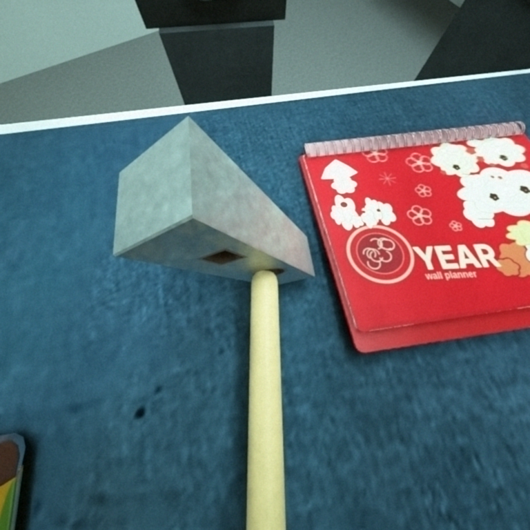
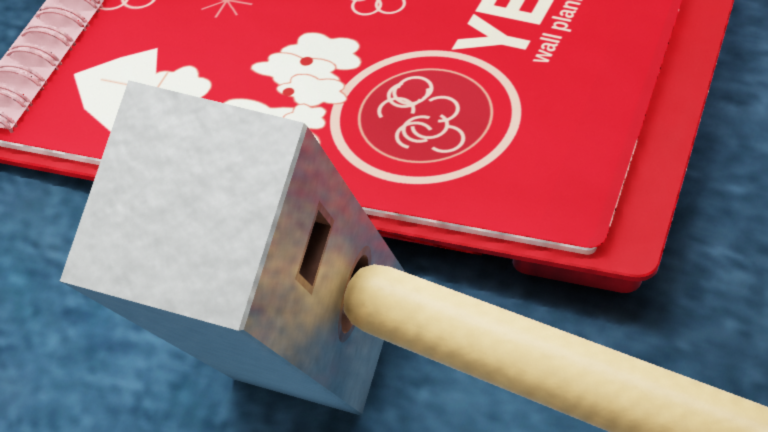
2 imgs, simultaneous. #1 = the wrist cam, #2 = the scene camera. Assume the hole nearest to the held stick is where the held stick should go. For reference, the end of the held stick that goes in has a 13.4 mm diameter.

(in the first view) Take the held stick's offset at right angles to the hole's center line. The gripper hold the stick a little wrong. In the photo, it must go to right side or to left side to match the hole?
Right side
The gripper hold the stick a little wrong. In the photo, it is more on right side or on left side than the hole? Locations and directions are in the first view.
Left side
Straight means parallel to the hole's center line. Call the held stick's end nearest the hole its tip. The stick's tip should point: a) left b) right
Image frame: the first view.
a
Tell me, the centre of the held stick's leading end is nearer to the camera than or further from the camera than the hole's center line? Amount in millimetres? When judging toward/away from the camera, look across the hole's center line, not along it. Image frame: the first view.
Nearer, 5.8 mm
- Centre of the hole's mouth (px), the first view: [270, 272]
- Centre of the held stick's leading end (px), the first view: [264, 271]
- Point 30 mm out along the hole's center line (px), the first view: [279, 330]
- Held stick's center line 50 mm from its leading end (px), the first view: [265, 380]
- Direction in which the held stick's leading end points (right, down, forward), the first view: [-0.01, -0.96, 0.27]
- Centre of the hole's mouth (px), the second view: [355, 294]
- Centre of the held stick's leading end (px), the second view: [349, 288]
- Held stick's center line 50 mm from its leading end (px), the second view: [598, 385]
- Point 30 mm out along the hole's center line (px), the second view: [505, 334]
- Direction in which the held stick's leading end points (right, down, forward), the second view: [-0.90, -0.33, 0.29]
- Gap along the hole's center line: 0.1 mm
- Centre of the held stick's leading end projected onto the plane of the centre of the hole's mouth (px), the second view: [348, 288]
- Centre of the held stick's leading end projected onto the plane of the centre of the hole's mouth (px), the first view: [264, 271]
